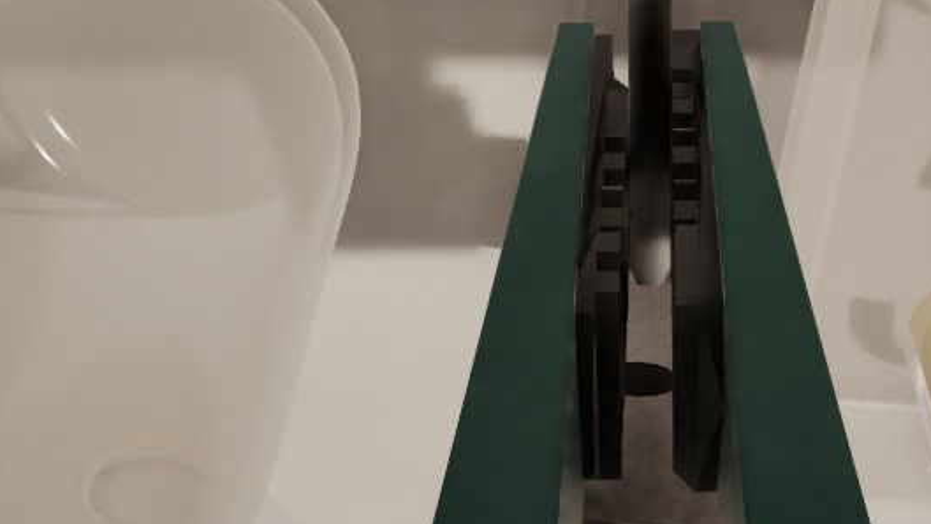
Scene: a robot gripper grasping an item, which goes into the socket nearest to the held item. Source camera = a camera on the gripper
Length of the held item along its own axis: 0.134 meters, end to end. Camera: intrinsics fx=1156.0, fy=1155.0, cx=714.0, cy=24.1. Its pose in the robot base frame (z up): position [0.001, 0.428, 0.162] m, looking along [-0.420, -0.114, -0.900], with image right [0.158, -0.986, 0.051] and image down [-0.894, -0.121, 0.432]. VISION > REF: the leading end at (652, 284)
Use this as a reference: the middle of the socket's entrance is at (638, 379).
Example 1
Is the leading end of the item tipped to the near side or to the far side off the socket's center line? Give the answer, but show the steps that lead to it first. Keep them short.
If it were straight, the item would be seen about 52° from end-on
It's seen about 60° from end-on
Its tail end leans 60 - 52 = 8° to the far side, so its leading end points to the near side
Answer: near side
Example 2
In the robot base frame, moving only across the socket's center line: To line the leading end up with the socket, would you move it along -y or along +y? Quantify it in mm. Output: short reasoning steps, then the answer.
Move right ≈ 0.4 mm, along [0.00, -0.99, 0.11]
Move to the far side ≈ -7.7 mm, along [0.00, -0.11, -0.99]
y: 0.4 × -0.99 + -7.7 × -0.11 = 0.5 mm
Answer: +y, 0.5 mm
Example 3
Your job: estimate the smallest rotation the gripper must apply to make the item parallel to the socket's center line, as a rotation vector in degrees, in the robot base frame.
[0, -9, -8]
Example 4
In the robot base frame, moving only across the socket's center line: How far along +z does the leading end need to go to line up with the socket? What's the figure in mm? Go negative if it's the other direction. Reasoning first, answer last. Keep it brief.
Move right ≈ 0.4 mm, along [0.00, -0.99, 0.11]
Move to the far side ≈ -7.7 mm, along [0.00, -0.11, -0.99]
z: 0.4 × 0.11 + -7.7 × -0.99 = 7.7 mm
Answer: 7.7
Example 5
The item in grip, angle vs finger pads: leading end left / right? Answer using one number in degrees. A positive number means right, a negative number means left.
0
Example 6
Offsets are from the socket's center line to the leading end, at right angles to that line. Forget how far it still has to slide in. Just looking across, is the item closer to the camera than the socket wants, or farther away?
farther away
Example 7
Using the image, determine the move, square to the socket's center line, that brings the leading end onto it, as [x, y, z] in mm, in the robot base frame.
[0.0, 0.5, 7.7]
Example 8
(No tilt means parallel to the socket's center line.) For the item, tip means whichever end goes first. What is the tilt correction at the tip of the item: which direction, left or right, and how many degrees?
Left, 9°
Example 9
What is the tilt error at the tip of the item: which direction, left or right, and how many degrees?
Right, 9°
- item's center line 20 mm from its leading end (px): (651, 140)
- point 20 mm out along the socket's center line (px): (660, 250)
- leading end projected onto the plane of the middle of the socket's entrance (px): (643, 338)
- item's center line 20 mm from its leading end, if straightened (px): (674, 152)
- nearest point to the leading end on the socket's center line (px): (648, 323)
